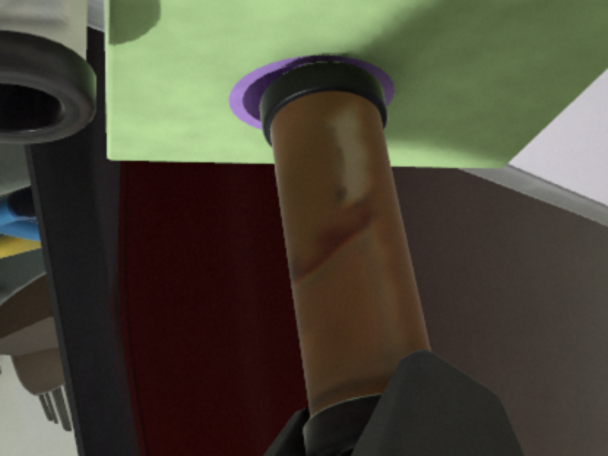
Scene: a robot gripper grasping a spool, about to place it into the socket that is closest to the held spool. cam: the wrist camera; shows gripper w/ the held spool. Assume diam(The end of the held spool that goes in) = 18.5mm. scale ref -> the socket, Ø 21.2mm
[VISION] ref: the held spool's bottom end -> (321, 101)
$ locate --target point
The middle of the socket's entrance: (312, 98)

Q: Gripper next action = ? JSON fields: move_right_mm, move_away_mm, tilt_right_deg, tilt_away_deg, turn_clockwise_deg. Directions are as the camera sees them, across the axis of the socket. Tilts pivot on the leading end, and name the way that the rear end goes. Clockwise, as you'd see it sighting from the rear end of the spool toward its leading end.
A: {"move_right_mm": -1.4, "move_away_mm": 4.3, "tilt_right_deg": -2, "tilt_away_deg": 11, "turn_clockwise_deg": 0}

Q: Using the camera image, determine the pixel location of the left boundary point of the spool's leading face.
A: (259, 108)

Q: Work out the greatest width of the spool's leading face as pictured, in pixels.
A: 125 px

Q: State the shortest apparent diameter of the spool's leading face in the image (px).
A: 79 px

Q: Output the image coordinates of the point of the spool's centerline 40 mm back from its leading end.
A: (355, 350)

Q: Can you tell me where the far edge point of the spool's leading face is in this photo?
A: (325, 139)

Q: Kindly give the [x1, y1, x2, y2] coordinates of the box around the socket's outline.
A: [242, 63, 380, 129]

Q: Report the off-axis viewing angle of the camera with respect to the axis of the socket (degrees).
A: 62 deg

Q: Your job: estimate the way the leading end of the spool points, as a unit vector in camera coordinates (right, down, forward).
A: [-0.12, -0.88, 0.46]

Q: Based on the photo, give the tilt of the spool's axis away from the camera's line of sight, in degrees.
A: 51 deg

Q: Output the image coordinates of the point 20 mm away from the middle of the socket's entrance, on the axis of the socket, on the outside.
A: (323, 221)

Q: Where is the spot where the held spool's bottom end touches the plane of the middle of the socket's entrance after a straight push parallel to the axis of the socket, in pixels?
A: (320, 84)

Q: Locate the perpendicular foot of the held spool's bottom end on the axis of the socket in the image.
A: (313, 115)

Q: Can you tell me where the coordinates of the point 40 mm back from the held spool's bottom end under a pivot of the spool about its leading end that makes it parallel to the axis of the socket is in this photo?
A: (346, 368)
